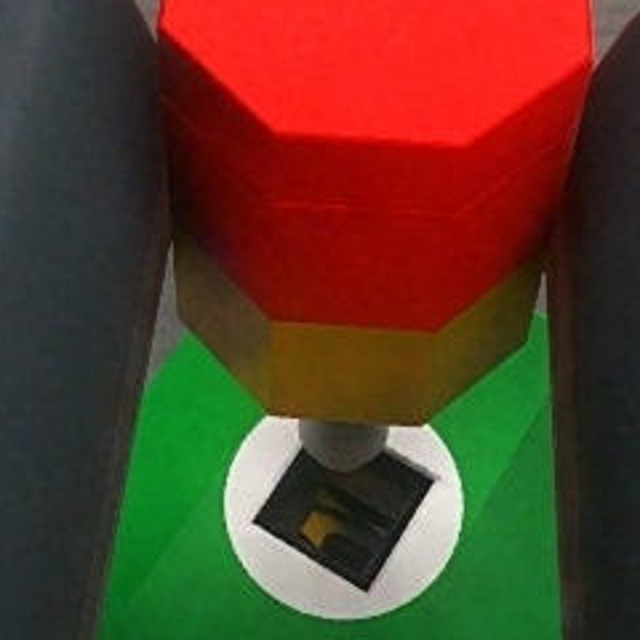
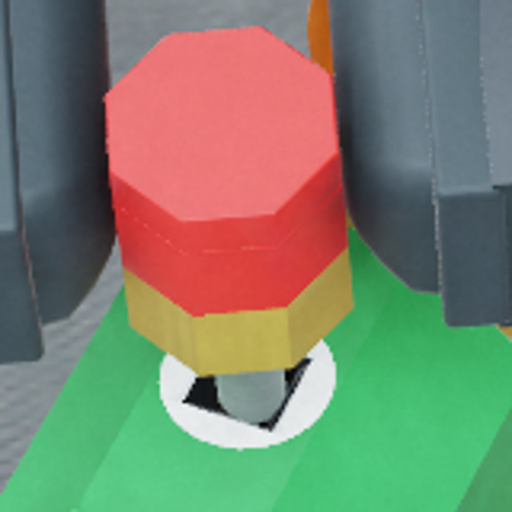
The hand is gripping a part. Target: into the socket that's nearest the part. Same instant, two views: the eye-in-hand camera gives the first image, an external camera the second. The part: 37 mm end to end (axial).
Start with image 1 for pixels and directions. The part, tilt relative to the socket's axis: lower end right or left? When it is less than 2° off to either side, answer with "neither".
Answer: neither
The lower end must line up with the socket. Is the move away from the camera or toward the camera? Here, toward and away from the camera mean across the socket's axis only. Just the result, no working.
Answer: toward
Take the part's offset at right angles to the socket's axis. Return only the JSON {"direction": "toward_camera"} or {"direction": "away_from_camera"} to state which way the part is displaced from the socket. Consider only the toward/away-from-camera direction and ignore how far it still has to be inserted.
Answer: {"direction": "away_from_camera"}
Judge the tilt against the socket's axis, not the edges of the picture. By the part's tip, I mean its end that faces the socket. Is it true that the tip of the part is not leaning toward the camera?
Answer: No
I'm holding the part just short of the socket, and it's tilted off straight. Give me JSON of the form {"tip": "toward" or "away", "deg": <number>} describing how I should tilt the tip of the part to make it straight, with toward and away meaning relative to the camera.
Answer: {"tip": "away", "deg": 5}
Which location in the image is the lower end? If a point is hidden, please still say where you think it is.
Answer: (342, 443)
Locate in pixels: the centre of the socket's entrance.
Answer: (344, 499)
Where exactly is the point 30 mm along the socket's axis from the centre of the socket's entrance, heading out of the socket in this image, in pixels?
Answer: (361, 218)
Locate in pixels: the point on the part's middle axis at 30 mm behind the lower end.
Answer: (370, 94)
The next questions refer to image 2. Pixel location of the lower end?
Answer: (253, 405)
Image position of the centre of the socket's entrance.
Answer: (246, 378)
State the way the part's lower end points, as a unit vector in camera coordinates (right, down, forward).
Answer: [0.07, 0.55, 0.83]
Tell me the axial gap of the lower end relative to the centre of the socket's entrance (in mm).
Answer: 1 mm
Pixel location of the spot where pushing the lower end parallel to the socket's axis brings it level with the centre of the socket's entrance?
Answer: (253, 410)
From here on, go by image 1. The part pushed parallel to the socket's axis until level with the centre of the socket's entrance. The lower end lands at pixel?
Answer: (341, 447)
